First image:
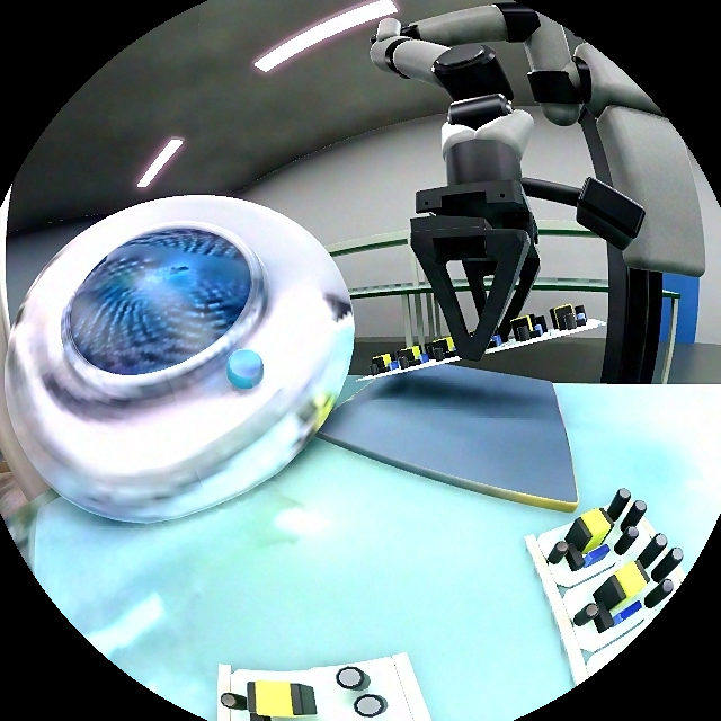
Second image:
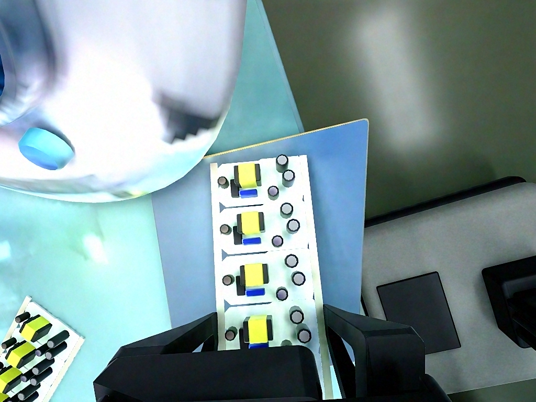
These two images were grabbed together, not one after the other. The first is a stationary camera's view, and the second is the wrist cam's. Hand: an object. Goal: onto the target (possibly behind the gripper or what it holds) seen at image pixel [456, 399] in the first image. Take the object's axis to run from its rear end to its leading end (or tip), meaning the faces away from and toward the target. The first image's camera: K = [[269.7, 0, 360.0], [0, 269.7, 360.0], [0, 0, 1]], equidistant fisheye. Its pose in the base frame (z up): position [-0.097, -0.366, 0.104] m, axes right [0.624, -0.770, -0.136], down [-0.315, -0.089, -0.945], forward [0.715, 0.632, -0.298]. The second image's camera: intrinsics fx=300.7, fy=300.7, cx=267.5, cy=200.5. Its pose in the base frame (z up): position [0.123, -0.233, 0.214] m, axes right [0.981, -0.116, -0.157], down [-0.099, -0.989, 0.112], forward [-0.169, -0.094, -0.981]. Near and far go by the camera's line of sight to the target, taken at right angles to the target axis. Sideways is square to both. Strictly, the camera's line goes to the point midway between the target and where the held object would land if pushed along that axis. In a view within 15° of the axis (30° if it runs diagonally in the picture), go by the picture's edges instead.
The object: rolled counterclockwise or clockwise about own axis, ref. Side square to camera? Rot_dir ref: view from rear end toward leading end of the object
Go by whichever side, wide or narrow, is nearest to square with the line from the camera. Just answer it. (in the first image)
Clockwise
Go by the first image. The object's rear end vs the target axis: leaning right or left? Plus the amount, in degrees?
Left, 13°
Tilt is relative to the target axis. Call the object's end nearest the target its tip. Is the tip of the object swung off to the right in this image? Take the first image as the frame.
Yes.
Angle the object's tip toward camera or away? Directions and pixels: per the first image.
away
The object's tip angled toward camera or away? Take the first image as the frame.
toward
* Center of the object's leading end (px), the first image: [474, 353]
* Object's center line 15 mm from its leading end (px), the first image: [469, 333]
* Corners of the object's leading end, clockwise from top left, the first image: [356, 382], [398, 368], [592, 321], [606, 325]
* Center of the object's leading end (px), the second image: [269, 305]
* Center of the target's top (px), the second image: [264, 267]
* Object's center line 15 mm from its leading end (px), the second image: [268, 309]
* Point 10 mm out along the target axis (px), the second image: [261, 272]
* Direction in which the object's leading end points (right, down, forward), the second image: [0.03, 0.20, 0.98]
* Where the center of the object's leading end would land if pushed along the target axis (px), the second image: [277, 283]
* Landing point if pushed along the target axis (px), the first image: [473, 397]
